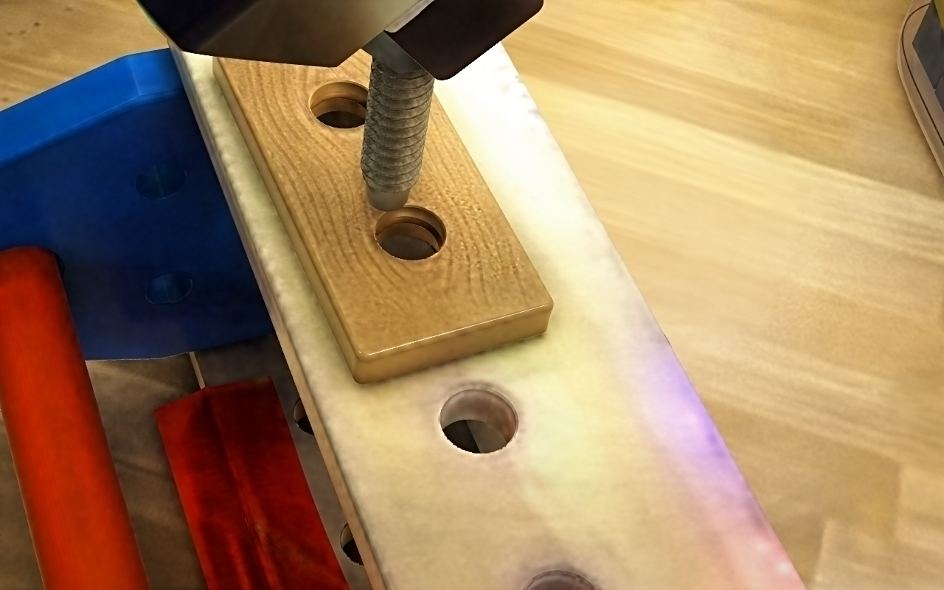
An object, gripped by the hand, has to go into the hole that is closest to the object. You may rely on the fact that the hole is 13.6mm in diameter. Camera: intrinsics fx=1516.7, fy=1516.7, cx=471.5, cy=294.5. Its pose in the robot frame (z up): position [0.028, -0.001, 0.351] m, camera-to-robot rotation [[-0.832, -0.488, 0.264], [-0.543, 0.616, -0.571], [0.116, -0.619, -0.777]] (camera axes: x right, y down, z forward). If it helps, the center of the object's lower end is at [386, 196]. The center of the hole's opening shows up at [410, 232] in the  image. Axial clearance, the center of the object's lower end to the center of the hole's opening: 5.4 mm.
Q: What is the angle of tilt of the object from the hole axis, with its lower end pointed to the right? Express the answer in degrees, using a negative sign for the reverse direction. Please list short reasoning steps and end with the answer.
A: Lower end at [386, 196]
30 mm back along its center line: [401, 83]
If it were straight, that would be at [398, 82]
The difference has a component of 3.2 px to the right
At about 5.69 px/mm, that's 3.2 / 5.69 = 0.6 mm
Its top leans asin(0.6 / 30) = 1° that way, so its lower end points to the left
Answer: -1
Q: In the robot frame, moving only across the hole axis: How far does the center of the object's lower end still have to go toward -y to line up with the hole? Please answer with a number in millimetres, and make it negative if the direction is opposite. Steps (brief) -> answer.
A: Move to the right ≈ 5.3 mm, along [-0.87, -0.50, 0.00]
Move further from the camera ≈ -3.5 mm, along [0.50, -0.87, 0.00]
y: 5.3 × -0.5 + -3.5 × -0.87 = 0.4 mm
Answer: -0.4
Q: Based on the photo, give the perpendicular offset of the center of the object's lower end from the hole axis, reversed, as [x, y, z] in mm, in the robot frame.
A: [-6.3, 0.4, 0.0]
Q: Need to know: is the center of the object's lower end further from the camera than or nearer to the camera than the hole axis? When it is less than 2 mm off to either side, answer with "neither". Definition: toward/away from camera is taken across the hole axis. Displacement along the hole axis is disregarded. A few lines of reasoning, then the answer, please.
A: Lower end at [386, 196], hole at [410, 232]
Gap along the axis ≈ 5.4 mm
Pushed straight in, it lands at [384, 215]
Its miss has a component of 13.6 px further from the camera
Scale that way ≈ 3.89 px/mm
Offset = 13.6 / 3.89 = 3.5 mm
Answer: further
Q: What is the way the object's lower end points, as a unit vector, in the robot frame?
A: [0.02, 0.01, -1.00]
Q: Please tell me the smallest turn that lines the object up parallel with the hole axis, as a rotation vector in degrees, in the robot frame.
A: [0, 1, 0]
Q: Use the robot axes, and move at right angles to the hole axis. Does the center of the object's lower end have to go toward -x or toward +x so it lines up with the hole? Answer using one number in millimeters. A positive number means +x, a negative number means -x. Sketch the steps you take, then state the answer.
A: Move to the right ≈ 5.3 mm, along [-0.87, -0.50, 0.00]
Move further from the camera ≈ -3.5 mm, along [0.50, -0.87, 0.00]
x: 5.3 × -0.87 + -3.5 × 0.5 = -6.4 mm
Answer: -6.4
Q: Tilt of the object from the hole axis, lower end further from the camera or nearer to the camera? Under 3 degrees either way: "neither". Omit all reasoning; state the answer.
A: neither
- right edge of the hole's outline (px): [445, 236]
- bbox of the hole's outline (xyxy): [375, 205, 444, 259]
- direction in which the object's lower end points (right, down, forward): [-0.13, 0.61, 0.78]
